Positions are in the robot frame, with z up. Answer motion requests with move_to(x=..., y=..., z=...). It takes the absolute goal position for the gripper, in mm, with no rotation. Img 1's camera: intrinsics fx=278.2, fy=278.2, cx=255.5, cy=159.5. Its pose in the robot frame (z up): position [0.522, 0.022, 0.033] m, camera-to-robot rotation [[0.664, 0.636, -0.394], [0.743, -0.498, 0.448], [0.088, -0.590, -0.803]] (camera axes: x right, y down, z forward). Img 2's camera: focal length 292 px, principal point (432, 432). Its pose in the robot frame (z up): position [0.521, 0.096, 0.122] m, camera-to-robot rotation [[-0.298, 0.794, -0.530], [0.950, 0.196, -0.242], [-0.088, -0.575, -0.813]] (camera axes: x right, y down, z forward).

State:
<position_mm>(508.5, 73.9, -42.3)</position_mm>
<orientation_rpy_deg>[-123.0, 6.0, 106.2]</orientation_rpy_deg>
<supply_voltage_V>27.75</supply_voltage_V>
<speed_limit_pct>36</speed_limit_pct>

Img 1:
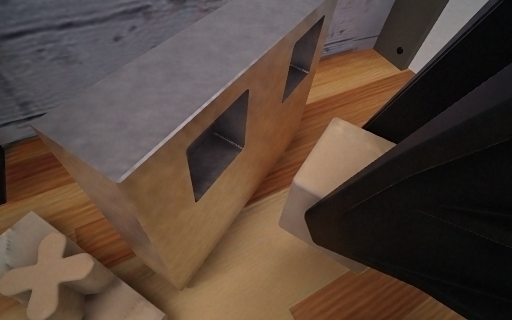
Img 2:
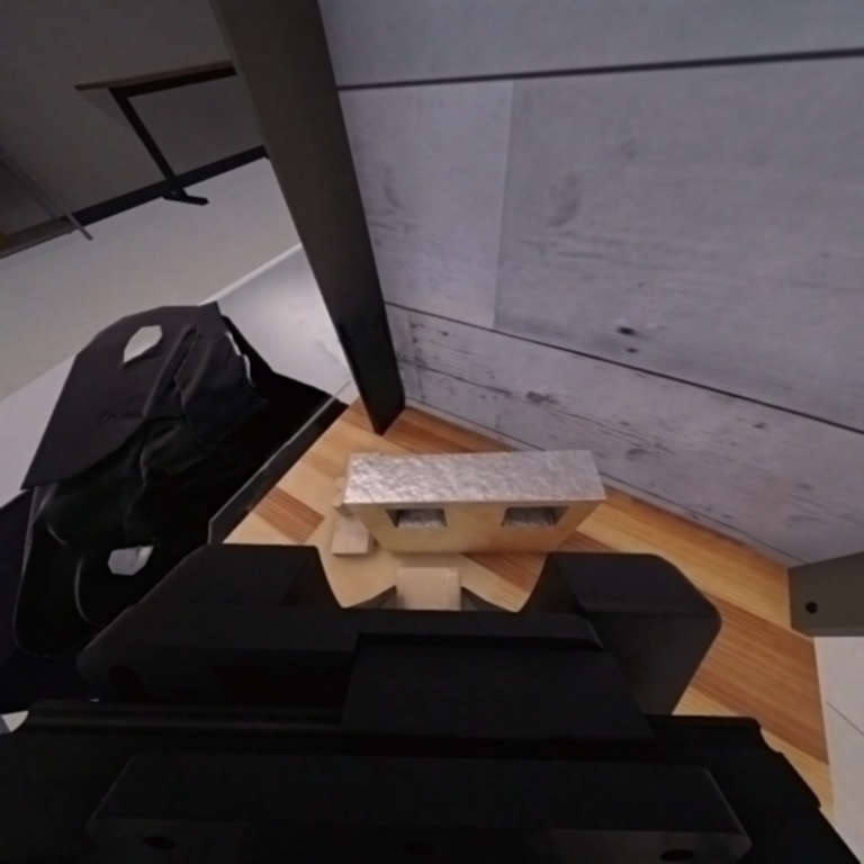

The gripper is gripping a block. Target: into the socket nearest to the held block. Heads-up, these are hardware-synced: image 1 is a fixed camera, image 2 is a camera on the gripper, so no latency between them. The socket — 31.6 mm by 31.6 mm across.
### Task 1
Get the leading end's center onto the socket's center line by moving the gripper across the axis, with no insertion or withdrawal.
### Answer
move_to(x=510.8, y=66.2, z=-41.7)

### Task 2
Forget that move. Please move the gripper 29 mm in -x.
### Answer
move_to(x=479.5, y=73.9, z=-42.3)
